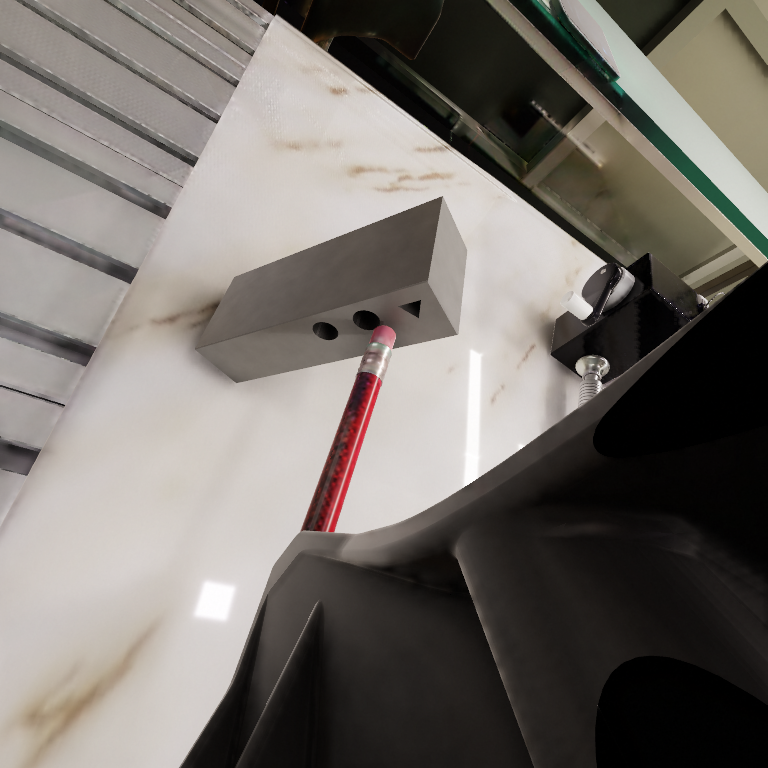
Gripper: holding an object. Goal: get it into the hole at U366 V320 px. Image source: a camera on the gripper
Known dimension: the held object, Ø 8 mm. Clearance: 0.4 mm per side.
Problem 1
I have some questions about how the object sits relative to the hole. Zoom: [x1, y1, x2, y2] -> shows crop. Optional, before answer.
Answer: [300, 270, 450, 420]
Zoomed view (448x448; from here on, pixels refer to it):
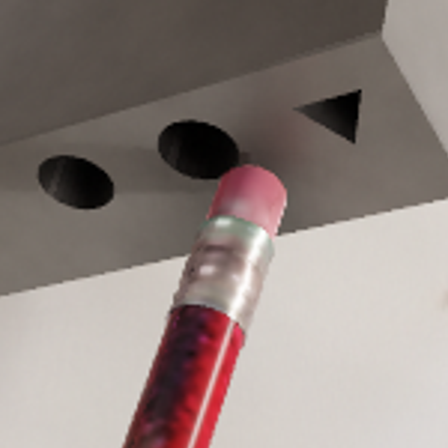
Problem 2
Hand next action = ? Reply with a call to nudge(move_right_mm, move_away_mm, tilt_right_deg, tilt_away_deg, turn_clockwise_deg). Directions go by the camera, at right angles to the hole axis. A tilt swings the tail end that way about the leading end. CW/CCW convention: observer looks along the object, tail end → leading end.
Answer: nudge(-6.6, -0.4, 4, 0, 0)
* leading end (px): x=255, y=184
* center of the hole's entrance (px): x=198, y=150
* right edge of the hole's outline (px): x=239, y=161
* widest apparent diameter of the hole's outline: 85 px
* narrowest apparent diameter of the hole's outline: 57 px
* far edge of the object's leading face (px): x=249, y=206
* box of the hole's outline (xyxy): [157, 120, 239, 179]
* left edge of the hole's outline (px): x=157, y=140
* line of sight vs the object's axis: 49°
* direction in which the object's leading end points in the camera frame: [0.25, -0.79, 0.57]
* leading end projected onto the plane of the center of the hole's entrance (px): x=259, y=168
